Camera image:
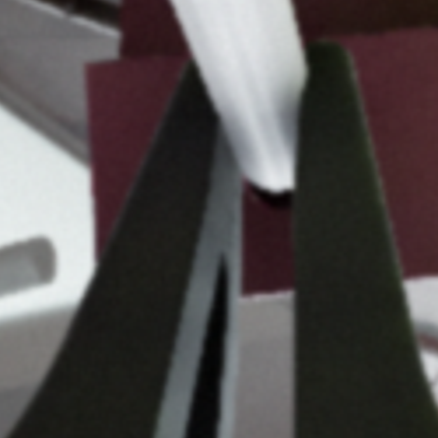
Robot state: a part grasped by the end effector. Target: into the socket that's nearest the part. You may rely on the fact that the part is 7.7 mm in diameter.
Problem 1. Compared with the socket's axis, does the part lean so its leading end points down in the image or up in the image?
Down
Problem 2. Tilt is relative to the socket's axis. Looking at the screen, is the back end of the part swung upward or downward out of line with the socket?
upward
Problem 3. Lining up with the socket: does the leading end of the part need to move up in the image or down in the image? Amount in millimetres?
Down, 0.5 mm
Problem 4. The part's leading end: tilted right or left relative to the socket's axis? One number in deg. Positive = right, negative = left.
+5
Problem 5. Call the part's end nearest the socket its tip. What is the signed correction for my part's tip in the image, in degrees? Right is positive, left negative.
-5°
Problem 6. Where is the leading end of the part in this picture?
(279,145)
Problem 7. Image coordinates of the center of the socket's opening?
(282,162)
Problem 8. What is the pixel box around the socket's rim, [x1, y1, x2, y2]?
[238, 116, 326, 209]
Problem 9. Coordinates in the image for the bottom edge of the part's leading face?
(277,190)
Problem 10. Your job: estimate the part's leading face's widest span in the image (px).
90 px
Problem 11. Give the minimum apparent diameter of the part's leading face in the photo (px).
87 px
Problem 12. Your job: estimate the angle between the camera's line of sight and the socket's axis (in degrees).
2°
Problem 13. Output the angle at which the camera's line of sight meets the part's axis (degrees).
18°
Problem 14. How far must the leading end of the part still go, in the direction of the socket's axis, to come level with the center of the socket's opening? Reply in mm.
Hard to tell from nearly end-on: roughly 23 to 40 mm. A side view would help.
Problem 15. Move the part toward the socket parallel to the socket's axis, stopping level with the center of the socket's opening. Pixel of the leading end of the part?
(284,157)
